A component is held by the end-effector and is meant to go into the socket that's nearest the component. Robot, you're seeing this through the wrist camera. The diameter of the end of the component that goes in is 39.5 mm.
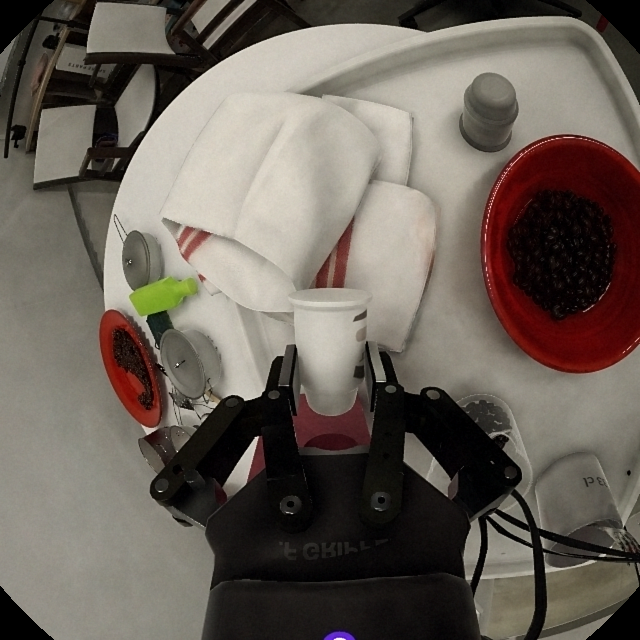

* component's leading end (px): (331, 407)
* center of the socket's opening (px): (331, 450)
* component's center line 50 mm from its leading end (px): (330, 330)
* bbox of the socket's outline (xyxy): [302, 433, 360, 469]
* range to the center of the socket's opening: 21.6 cm
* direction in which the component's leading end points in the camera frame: [0.02, 0.97, 0.25]
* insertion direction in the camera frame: [0.04, 0.97, 0.25]
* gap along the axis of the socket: 44.6 mm
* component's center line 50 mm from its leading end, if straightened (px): (328, 330)
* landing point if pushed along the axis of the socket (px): (332, 459)
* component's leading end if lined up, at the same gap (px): (329, 399)
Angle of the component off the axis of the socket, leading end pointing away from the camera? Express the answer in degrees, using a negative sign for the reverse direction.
0
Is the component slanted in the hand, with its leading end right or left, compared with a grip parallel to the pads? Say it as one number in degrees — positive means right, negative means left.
-2
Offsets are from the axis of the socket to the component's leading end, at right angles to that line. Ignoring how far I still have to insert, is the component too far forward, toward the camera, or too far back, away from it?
It's too far forward.
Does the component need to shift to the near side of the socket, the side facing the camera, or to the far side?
far
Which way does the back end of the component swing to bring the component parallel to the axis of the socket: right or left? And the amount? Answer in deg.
left, 1°
